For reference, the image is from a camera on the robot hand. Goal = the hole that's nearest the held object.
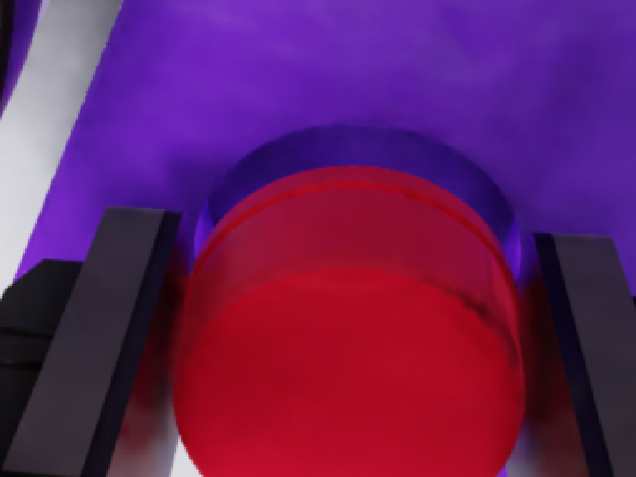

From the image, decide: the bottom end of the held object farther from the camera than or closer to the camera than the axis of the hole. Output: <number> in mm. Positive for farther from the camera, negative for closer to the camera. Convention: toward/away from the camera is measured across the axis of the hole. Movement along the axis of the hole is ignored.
-4
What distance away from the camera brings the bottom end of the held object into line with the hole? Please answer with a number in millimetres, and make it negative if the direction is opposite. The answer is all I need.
+4
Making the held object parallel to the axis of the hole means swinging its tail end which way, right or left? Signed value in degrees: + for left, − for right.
+1
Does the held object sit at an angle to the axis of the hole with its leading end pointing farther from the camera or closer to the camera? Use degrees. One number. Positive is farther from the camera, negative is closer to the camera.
+8
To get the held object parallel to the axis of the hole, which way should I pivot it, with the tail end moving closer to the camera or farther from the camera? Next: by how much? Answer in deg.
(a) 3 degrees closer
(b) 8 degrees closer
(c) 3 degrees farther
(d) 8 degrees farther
d
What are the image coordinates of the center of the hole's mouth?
[355, 259]
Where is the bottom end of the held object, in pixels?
[350, 312]
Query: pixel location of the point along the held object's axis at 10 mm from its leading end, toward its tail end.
[347, 379]
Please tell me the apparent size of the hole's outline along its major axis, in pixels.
326
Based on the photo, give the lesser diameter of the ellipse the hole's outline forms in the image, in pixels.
253
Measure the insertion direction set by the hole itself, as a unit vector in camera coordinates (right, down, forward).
[0.09, -0.61, 0.78]
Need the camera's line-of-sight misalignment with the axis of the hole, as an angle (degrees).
41
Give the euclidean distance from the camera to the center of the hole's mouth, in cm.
12.9 cm
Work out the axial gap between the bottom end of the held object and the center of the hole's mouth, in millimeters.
12
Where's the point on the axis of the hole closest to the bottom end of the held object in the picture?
[349, 341]
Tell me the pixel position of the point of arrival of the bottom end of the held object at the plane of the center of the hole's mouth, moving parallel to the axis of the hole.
[356, 231]
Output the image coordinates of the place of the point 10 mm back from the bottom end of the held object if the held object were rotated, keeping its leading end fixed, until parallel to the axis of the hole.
[344, 392]
